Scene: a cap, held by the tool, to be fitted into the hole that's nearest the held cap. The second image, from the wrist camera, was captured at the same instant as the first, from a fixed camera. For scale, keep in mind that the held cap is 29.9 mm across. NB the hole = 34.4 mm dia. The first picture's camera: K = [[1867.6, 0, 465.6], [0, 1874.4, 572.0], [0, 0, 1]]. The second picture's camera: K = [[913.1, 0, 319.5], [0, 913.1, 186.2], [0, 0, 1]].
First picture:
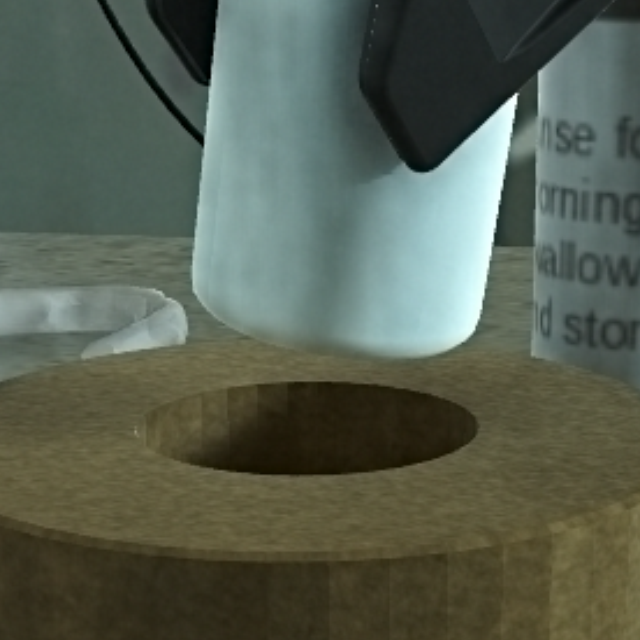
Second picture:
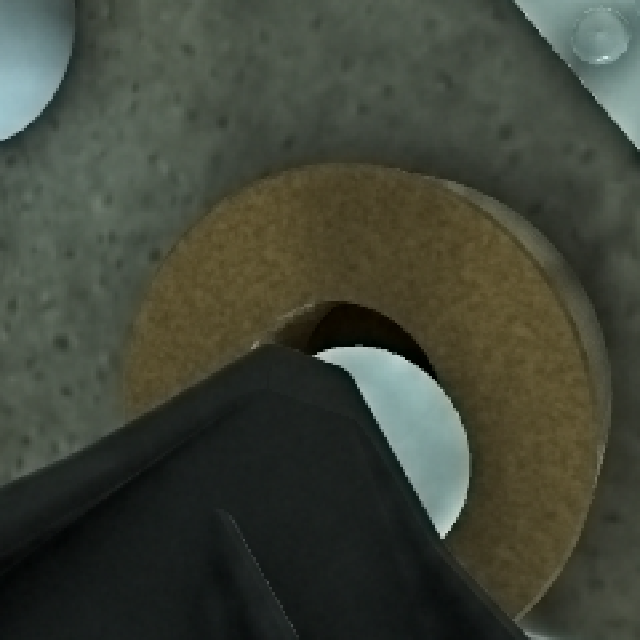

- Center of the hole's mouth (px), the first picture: (308, 424)
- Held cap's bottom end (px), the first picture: (333, 315)
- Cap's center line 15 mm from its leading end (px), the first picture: (353, 172)
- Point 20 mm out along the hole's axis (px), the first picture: (305, 225)
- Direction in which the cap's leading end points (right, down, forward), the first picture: [-0.16, 0.89, 0.42]
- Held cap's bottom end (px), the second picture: (372, 444)
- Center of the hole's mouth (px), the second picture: (336, 413)
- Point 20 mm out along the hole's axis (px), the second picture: (286, 442)
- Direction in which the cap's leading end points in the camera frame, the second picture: [0.43, -0.11, 0.90]
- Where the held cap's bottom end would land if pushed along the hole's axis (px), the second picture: (390, 431)
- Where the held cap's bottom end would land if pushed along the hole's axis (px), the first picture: (335, 402)
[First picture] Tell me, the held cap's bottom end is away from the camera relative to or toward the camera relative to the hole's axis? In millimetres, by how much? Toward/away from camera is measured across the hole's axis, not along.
Away, 8.5 mm
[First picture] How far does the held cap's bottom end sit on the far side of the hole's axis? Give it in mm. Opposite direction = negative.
+8.5
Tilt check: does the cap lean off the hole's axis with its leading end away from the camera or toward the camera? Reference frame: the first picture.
Away
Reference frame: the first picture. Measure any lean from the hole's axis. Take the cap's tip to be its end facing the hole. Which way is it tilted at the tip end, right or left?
left
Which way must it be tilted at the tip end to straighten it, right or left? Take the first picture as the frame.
right
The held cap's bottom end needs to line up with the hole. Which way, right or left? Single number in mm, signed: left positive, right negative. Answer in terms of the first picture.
+2.8
